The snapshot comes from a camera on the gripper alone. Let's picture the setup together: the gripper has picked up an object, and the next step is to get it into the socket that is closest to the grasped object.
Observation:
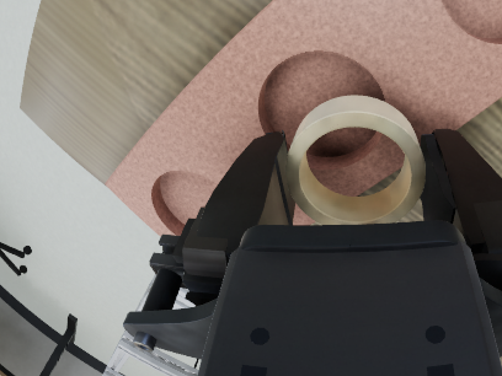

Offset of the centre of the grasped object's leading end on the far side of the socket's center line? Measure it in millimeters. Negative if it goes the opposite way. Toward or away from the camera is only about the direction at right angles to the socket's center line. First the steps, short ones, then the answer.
Leading end at (355, 154), socket at (321, 114)
Gap along the axis ≈ 11.7 mm
Pushed straight in, it lands at (356, 137)
Its miss has a component of 18.8 px away from the camera
Scale that way ≈ 2.6 px/mm
Offset = 18.8 / 2.6 = 7.2 mm
Final answer: 7.2
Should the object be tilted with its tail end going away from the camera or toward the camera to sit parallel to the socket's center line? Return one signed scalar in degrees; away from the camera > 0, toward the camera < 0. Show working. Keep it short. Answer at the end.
If it were straight, the object would be seen about 30° from end-on
It's seen about 27° from end-on
Its tail end leans 30 - 27 = 3° toward the camera, so its leading end points away from the camera
Final answer: 3
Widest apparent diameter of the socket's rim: 129 px
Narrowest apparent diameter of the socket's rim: 117 px
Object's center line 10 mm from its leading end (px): (355, 170)
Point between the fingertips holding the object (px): (355, 156)
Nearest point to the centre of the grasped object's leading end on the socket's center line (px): (317, 129)
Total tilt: 3°
